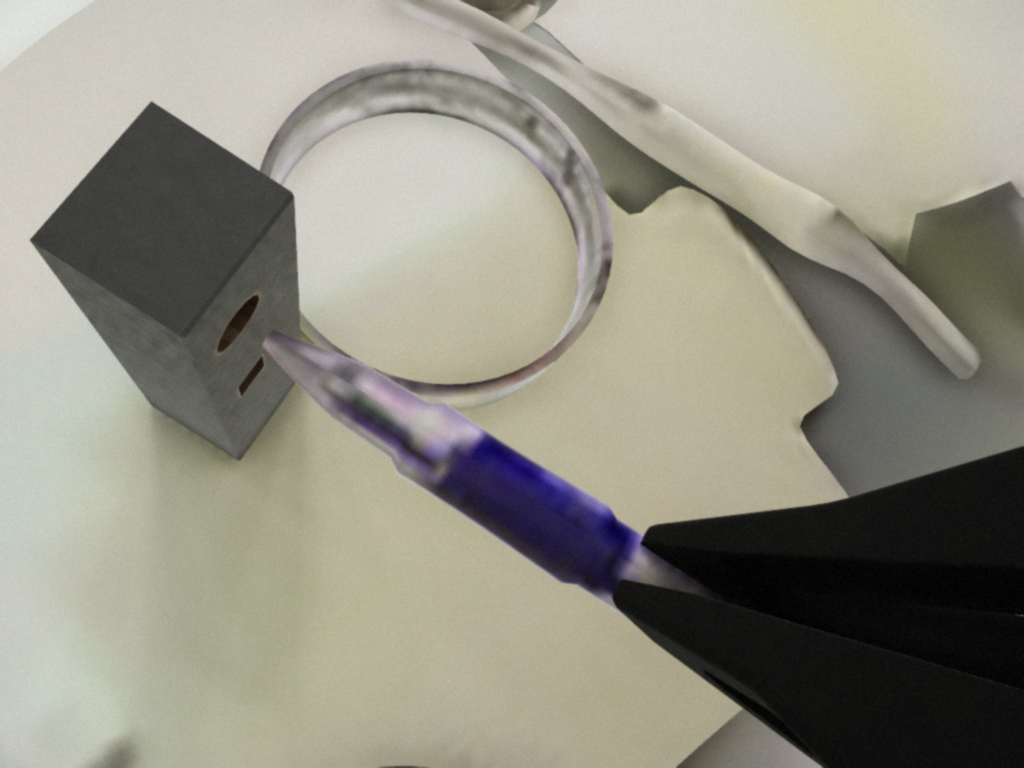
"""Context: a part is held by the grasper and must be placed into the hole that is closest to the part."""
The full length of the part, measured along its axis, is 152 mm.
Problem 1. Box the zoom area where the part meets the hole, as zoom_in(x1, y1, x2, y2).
zoom_in(180, 170, 540, 530)
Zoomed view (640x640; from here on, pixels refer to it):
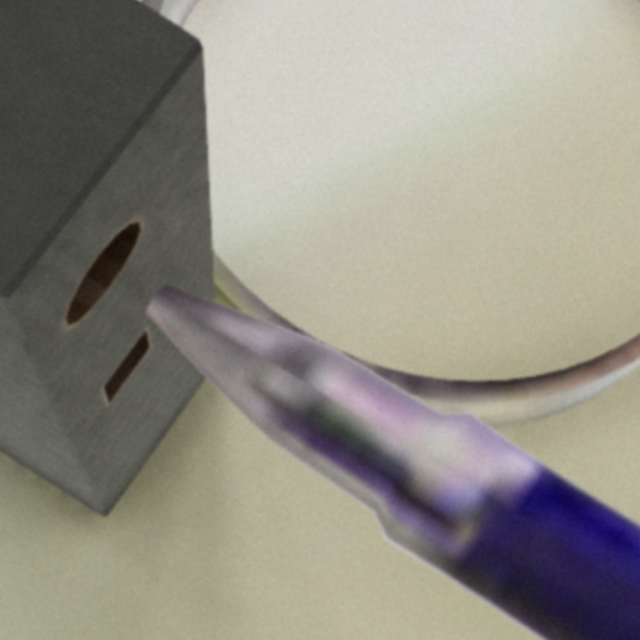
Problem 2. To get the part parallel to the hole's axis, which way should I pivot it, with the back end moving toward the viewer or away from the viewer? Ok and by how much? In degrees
0°
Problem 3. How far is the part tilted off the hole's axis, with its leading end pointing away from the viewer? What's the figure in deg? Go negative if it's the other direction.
0
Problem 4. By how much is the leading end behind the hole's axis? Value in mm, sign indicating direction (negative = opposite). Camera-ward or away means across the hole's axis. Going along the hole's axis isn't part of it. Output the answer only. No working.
-3
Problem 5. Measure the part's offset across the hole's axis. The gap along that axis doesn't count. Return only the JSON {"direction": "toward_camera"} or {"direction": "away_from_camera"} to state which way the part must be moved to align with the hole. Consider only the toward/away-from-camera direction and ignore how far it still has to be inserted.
{"direction": "away_from_camera"}
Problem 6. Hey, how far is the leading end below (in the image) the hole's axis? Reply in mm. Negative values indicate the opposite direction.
-1
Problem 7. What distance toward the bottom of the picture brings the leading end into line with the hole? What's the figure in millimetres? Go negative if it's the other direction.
1
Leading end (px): (155, 298)
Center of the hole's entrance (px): (103, 273)
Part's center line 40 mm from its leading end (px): (570, 565)
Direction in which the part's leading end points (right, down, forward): [-0.84, -0.54, -0.04]
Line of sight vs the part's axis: 79°
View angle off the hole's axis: 77°
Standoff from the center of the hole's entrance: 5 mm
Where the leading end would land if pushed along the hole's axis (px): (100, 263)
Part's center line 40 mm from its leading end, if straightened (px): (571, 564)
